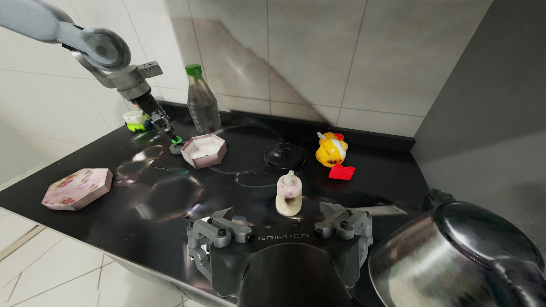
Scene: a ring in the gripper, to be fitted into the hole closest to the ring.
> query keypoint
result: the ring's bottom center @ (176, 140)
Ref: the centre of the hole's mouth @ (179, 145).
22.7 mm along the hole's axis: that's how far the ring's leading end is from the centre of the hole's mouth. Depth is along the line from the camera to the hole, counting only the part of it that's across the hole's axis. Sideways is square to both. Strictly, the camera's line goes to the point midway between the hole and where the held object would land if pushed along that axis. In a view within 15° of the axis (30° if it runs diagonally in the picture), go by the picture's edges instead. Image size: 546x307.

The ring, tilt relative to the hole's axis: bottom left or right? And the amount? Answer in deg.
Can't tell exactly from this view: somewhere between 37 deg left and 6 deg left. I'd look again from closer, or from another side.
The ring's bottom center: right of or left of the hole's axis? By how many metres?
Can't tell exactly from this view: somewhere between 0.0120 m left and 0.0020 m right. A closer look or another angle would help.
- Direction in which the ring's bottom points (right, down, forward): [-0.19, 0.78, 0.59]
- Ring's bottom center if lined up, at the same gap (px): (177, 140)
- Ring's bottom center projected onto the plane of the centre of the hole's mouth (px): (179, 145)
